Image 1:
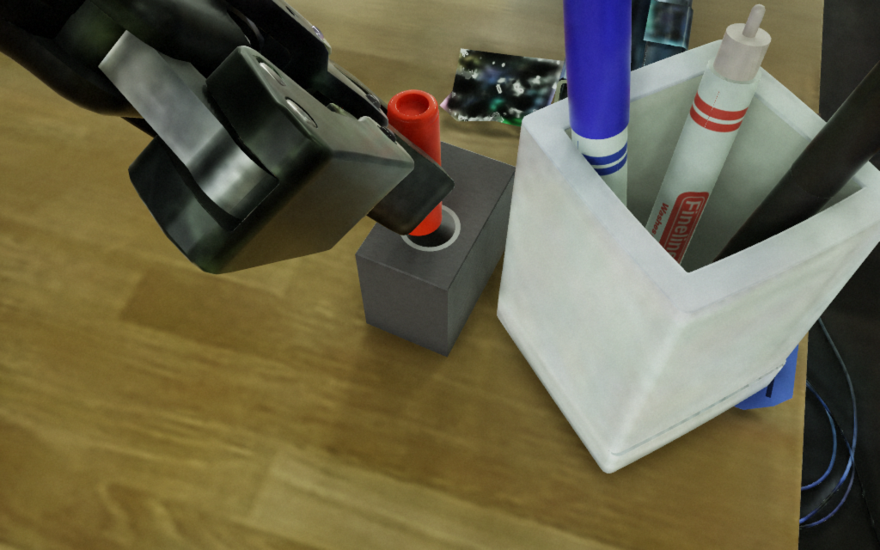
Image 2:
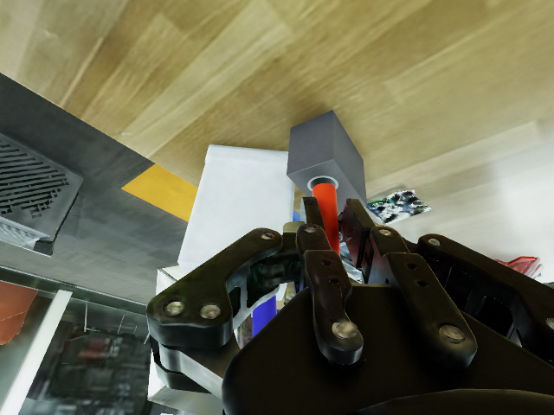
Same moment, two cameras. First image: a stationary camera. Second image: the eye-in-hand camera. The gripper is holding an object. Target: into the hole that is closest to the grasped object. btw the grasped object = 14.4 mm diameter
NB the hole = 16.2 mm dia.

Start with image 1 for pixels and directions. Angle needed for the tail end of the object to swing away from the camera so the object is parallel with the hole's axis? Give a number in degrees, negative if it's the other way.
-3.0
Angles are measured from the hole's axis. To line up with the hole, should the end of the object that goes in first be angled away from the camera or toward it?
away
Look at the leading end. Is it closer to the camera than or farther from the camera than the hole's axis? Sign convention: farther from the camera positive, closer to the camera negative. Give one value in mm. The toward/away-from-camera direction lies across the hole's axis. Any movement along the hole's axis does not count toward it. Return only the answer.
-2
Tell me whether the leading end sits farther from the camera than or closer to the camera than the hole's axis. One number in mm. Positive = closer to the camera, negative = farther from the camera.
+2
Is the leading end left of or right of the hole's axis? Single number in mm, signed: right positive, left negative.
-3
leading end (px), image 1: (418, 218)
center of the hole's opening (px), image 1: (429, 226)
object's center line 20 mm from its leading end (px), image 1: (416, 172)
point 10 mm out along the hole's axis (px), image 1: (429, 206)
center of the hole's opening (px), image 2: (322, 185)
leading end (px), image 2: (323, 189)
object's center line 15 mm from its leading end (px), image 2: (324, 210)
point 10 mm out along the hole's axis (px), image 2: (322, 198)
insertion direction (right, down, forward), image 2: [0.09, -0.85, 0.53]
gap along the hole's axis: 6 mm
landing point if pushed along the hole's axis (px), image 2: (323, 181)
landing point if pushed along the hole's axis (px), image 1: (419, 230)
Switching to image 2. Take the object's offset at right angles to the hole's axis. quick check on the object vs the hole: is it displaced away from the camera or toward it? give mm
toward the camera, 4 mm
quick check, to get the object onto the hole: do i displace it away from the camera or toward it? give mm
away from the camera, 4 mm
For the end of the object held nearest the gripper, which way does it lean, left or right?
right
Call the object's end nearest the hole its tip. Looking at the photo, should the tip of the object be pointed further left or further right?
It should be pointed further right.
